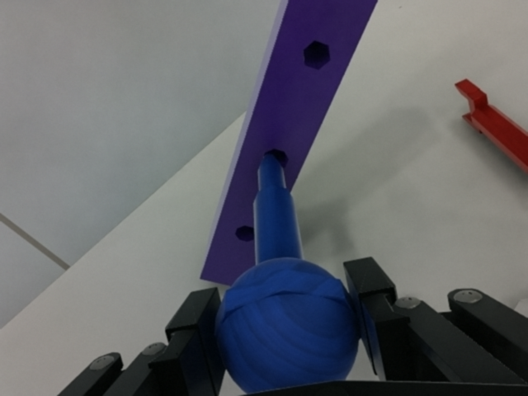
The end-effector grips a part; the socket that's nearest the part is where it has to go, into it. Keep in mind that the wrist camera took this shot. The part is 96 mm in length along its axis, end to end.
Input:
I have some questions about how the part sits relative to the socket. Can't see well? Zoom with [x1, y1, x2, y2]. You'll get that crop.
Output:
[220, 120, 320, 220]
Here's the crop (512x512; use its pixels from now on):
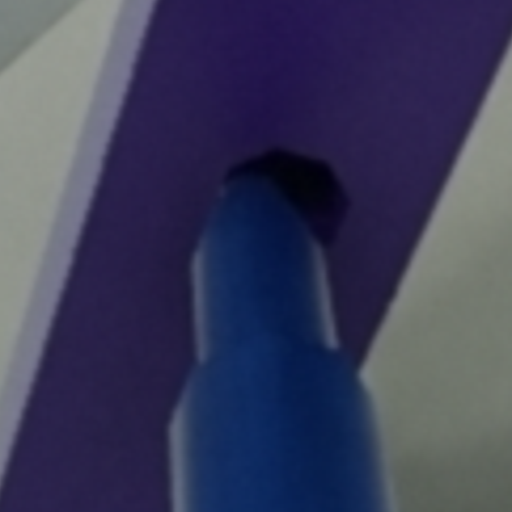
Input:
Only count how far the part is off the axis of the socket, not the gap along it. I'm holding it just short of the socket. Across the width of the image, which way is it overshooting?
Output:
To the left.
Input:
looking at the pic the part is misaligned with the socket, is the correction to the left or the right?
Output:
to the right
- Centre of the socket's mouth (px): [282, 206]
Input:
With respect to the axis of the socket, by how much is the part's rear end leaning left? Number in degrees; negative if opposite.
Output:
-5
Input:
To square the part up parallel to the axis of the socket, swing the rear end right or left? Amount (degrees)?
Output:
5° left
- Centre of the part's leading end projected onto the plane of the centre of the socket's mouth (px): [252, 165]
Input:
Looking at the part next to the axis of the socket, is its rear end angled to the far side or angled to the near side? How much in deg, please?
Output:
2° to the near side
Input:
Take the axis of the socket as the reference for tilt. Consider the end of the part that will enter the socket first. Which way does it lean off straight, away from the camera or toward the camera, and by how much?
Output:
Away from the camera, 2°
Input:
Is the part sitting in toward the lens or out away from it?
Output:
in
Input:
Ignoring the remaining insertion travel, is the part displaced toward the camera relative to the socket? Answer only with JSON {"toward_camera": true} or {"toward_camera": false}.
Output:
{"toward_camera": true}
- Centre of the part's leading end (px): [250, 195]
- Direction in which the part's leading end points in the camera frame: [-0.04, -0.60, 0.80]
